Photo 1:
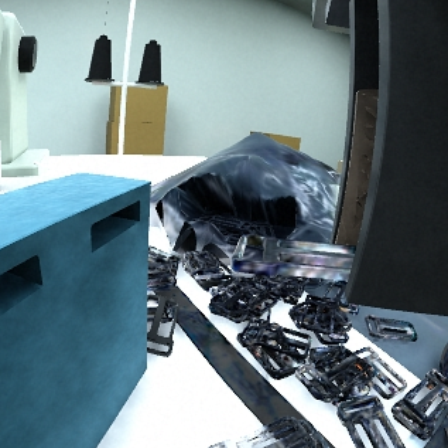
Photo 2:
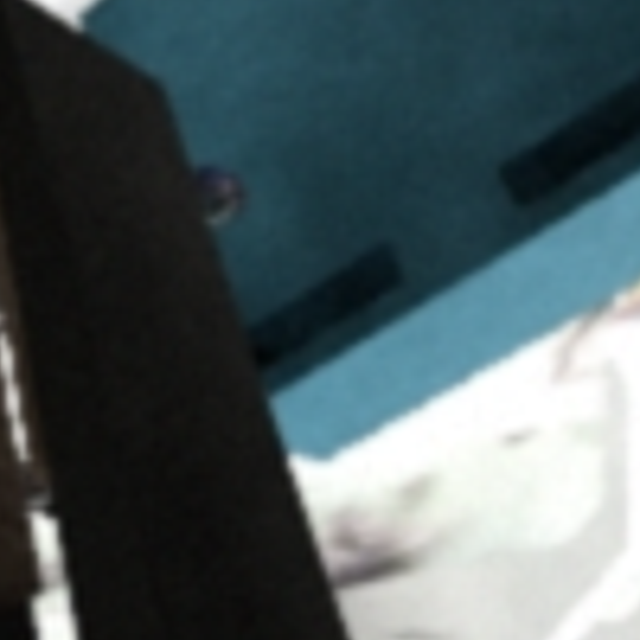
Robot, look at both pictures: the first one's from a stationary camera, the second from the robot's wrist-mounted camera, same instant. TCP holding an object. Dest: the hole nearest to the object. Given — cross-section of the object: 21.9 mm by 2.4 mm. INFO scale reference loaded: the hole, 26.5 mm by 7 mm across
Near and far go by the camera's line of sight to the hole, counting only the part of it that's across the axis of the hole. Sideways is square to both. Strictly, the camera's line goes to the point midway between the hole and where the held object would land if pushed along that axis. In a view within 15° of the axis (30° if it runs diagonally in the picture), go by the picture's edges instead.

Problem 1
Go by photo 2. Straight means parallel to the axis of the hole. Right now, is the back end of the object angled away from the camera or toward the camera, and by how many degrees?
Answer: Toward the camera, 2 degrees

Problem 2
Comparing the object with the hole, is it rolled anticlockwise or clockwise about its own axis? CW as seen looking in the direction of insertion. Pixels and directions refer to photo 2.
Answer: Clockwise
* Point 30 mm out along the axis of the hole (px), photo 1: (228, 244)
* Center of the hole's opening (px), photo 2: (317, 310)
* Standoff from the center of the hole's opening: 32.1 mm
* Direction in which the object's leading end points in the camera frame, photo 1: [-0.96, -0.09, 0.25]
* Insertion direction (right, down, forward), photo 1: [-0.95, -0.16, 0.25]
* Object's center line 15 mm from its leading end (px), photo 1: (298, 255)

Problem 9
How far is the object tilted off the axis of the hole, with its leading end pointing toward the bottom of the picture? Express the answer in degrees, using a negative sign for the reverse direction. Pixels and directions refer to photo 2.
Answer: -3
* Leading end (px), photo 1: (236, 249)
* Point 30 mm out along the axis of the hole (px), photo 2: (190, 250)
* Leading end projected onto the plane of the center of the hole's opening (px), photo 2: (321, 302)
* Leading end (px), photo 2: (184, 236)
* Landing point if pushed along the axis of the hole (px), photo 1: (117, 226)
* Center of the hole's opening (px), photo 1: (118, 223)
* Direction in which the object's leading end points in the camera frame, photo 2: [0.62, 0.21, 0.76]

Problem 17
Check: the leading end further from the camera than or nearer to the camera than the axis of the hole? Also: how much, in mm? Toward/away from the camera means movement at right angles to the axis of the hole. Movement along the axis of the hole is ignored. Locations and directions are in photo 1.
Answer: 0.6 mm nearer
